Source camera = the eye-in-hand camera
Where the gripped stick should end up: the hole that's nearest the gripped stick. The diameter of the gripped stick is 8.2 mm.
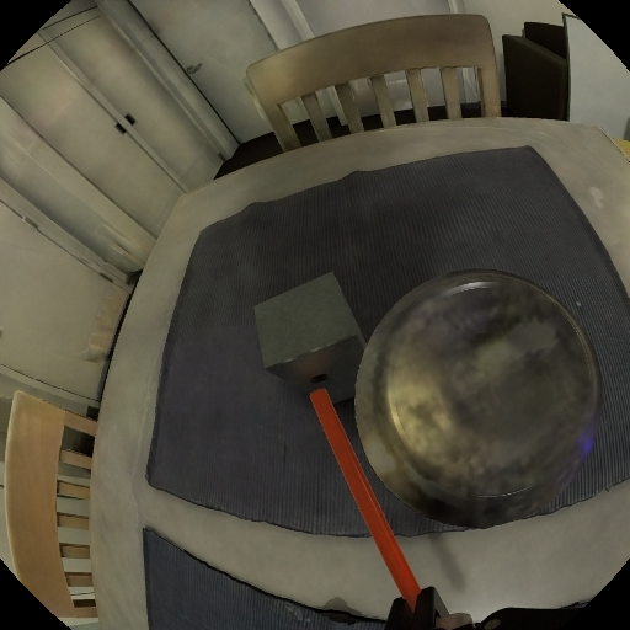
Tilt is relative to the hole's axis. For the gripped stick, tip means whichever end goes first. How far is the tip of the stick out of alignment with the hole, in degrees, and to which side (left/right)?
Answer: 7 degrees, left
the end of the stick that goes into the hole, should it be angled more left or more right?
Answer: right
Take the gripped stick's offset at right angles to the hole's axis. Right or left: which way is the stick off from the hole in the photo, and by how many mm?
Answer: Left, 2.5 mm
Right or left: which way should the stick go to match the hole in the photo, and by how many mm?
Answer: Right, 2.5 mm
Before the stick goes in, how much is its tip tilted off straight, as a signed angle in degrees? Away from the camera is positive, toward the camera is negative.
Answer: +4°
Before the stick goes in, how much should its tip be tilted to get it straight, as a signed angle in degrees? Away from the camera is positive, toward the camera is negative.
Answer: -4°
